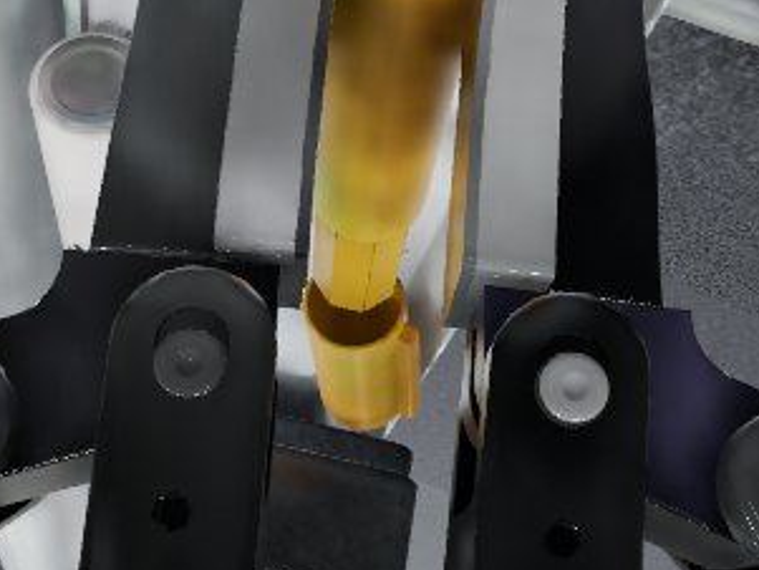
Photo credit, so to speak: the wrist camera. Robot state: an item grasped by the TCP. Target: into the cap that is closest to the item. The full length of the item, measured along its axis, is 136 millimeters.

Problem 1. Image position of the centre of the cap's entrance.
[354, 301]
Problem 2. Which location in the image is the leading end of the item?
[356, 269]
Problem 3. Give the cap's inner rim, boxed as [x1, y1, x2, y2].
[307, 258, 401, 345]
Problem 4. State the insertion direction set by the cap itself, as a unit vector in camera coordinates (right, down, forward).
[0.05, 0.51, 0.86]
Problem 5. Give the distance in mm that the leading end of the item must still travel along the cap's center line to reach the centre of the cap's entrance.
3 mm
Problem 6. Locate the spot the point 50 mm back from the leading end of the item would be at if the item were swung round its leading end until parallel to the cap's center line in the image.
[343, 97]
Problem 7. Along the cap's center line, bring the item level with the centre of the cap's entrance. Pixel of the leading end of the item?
[356, 276]
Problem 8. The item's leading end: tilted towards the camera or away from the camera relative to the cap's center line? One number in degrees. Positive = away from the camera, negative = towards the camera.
8
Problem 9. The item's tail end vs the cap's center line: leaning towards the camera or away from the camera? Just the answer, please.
Towards
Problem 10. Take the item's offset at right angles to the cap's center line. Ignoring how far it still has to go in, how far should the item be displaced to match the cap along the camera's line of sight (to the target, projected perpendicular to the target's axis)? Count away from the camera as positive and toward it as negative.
-4 mm
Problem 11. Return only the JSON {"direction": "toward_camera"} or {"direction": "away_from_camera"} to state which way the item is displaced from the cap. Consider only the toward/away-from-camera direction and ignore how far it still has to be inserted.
{"direction": "away_from_camera"}
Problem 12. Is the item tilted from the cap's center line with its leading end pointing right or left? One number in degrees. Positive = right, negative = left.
-4
